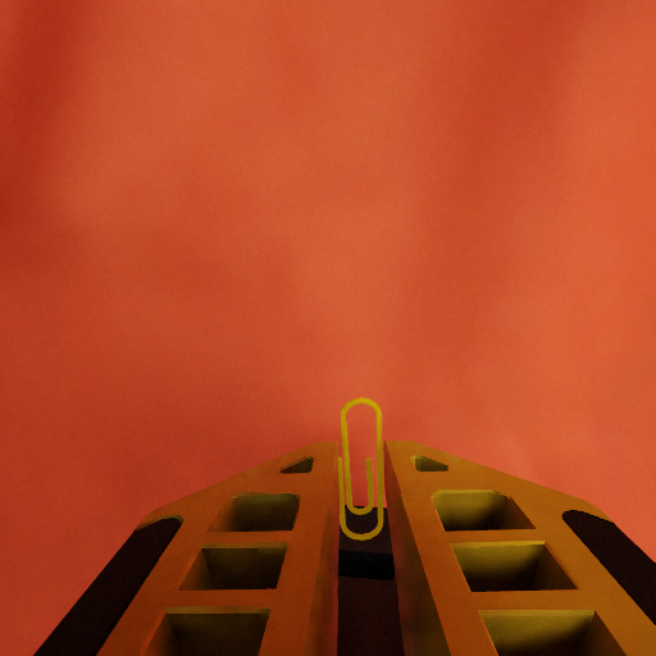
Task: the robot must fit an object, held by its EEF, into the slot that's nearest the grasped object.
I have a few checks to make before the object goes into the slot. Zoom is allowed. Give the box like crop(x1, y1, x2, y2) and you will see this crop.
crop(240, 410, 480, 650)
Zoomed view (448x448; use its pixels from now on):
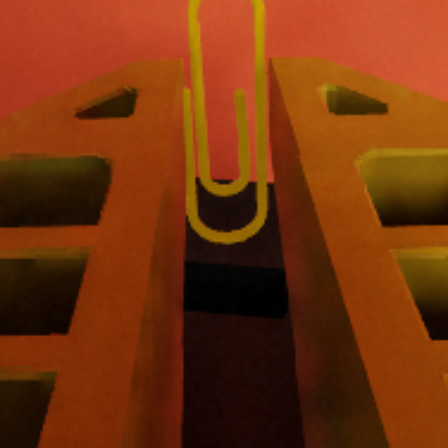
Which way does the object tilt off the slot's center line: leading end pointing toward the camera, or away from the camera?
Toward
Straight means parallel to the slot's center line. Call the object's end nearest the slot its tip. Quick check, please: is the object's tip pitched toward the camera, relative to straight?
Yes
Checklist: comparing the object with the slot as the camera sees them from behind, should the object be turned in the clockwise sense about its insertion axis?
Yes
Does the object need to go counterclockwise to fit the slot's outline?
No
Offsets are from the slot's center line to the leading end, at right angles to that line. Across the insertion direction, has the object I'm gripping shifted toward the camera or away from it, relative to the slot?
It has shifted toward the camera.
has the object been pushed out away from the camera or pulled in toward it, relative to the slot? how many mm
pulled in toward the camera, 1.9 mm
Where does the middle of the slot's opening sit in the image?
(231, 289)
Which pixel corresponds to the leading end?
(228, 241)
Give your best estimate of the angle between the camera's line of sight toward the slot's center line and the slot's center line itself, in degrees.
31.6°
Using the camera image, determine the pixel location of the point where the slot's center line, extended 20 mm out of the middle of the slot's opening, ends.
(225, 182)
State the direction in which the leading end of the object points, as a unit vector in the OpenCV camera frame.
[0.07, 0.91, 0.41]
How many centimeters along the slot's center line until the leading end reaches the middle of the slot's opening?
1.23 cm
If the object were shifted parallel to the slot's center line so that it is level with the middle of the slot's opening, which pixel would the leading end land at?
(232, 304)
